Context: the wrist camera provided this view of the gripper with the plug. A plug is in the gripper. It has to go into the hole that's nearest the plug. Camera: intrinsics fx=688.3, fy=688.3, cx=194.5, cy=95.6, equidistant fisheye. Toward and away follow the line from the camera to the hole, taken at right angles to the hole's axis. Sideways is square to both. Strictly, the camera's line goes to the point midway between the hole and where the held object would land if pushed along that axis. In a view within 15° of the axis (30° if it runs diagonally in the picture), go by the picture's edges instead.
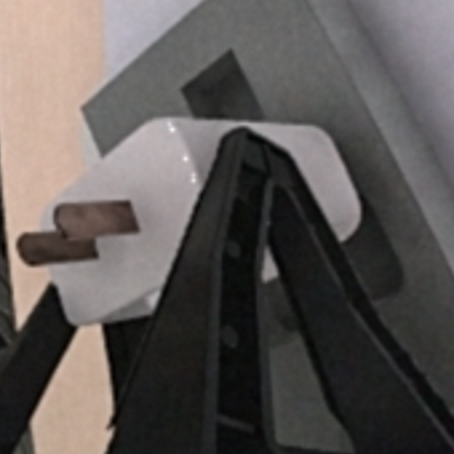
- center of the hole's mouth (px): (306, 275)
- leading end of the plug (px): (273, 215)
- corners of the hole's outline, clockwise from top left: (213, 260), (358, 179), (414, 289), (258, 355)
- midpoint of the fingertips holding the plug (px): (165, 211)
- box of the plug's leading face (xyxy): [198, 129, 363, 291]
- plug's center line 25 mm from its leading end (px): (201, 223)
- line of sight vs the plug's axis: 37 degrees
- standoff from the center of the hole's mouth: 5.8 mm
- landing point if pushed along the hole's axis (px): (286, 211)
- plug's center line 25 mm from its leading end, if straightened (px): (208, 236)
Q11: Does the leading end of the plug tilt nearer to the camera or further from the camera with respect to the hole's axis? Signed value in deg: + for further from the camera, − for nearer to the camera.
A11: -2
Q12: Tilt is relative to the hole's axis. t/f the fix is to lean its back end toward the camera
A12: true
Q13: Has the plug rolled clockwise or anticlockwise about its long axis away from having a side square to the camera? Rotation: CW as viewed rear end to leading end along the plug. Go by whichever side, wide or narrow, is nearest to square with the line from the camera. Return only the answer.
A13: anticlockwise
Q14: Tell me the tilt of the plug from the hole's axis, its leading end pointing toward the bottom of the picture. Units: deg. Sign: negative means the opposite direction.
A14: 7
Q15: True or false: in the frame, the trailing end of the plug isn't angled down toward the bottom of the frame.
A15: True
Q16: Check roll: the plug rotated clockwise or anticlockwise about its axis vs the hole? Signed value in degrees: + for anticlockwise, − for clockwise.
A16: 1
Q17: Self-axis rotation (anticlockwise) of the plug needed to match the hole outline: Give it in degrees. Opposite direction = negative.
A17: -1
